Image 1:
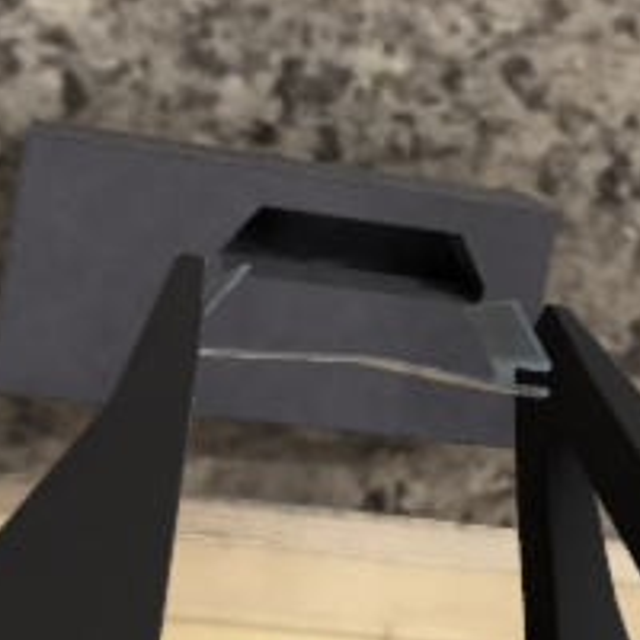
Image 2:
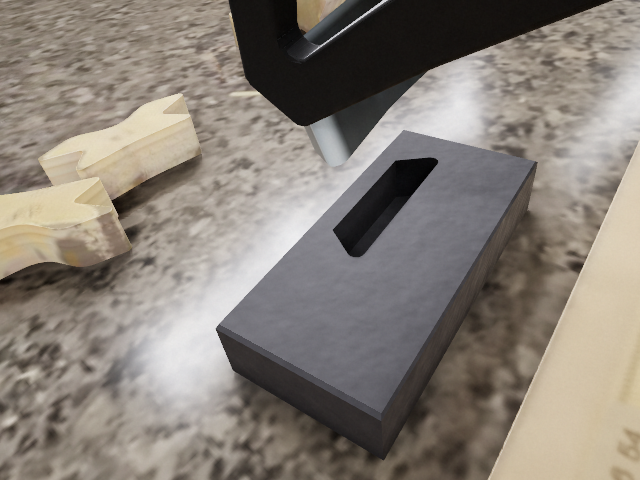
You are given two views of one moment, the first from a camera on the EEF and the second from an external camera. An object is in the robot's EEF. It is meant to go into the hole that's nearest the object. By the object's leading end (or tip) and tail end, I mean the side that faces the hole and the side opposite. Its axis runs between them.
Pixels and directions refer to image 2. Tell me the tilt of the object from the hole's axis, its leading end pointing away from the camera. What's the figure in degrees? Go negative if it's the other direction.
-6.6
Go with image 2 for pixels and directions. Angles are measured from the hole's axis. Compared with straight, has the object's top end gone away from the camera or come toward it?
Away
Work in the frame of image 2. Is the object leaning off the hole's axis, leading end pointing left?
No
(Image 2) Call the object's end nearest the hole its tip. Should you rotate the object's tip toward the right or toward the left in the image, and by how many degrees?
Toward the left, 16.5°
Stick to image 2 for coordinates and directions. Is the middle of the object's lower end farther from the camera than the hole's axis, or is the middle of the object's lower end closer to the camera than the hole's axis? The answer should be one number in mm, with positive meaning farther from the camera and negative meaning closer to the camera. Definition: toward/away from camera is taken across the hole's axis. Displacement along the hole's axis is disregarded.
-8.7
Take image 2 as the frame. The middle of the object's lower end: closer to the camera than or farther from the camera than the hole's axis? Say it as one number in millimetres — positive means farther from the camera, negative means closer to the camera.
-8.7
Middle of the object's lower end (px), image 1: x=344, y=329
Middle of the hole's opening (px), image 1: x=357, y=254
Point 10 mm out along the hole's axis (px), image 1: x=369, y=269
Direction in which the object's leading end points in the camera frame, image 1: [-0.18, 0.22, 0.96]
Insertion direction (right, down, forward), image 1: [-0.18, -0.09, 0.98]
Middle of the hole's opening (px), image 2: x=384, y=198
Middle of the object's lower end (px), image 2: x=376, y=106
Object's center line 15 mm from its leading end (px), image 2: x=353, y=41
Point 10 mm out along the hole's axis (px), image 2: x=383, y=169
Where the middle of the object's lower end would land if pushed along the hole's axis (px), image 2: x=381, y=219
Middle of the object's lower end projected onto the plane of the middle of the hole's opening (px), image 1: x=307, y=268
